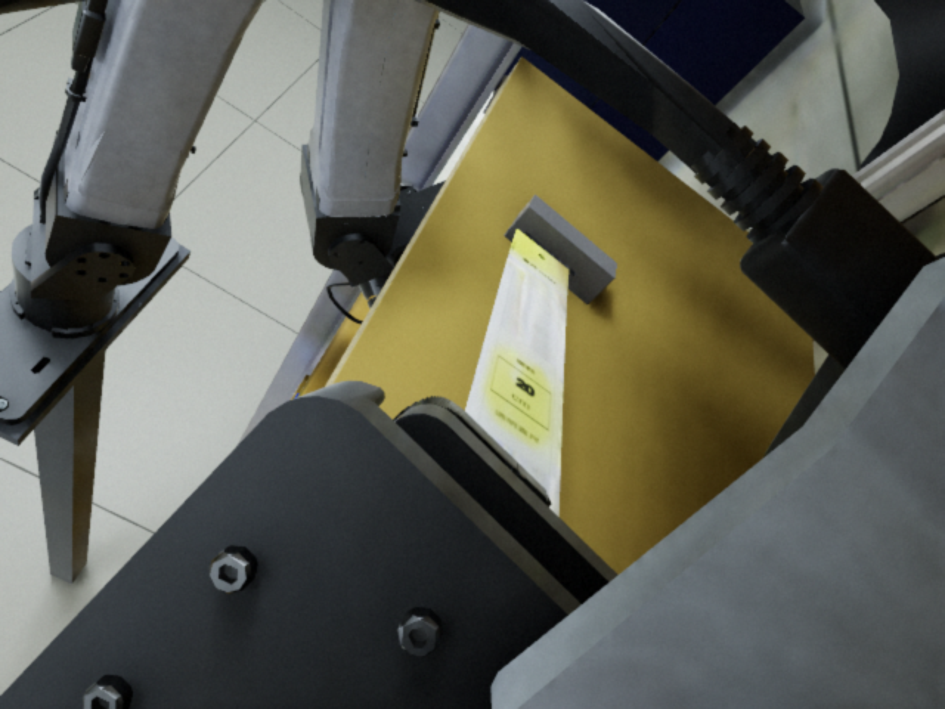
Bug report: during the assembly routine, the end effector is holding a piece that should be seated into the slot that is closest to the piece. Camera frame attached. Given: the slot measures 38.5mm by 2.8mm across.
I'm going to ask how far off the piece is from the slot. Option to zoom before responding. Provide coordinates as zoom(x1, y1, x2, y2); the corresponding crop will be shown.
zoom(440, 180, 650, 390)
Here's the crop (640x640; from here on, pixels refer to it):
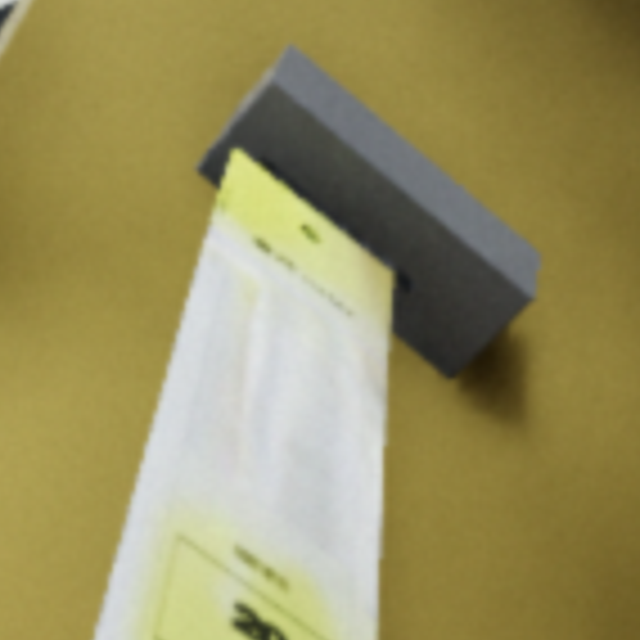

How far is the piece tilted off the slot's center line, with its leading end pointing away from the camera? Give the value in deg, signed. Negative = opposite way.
2

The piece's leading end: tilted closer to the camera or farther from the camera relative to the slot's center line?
farther

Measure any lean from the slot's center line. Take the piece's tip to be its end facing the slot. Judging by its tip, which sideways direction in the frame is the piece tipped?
Left

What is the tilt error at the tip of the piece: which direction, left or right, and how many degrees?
Left, 5°

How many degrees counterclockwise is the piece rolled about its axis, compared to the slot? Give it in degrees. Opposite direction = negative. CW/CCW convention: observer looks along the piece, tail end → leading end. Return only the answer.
0

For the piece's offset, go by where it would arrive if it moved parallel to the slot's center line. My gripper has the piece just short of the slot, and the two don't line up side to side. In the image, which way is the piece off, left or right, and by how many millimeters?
Left, 5 mm

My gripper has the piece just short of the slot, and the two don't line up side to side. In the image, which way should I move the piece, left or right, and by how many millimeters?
Right, 5 mm

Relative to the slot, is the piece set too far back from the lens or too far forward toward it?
Too far forward toward the lens, 6 mm.

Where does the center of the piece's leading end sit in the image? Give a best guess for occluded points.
(313, 213)

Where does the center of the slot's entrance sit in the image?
(336, 225)

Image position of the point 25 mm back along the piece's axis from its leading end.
(306, 263)

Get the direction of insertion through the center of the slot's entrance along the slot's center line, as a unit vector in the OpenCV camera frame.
[0.24, -0.49, 0.84]

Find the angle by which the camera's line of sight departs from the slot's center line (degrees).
22

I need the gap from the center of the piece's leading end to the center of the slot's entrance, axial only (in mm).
13

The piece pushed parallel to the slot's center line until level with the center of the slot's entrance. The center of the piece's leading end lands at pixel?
(323, 188)

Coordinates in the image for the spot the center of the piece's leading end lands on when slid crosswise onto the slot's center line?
(326, 250)

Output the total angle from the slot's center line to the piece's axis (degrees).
5
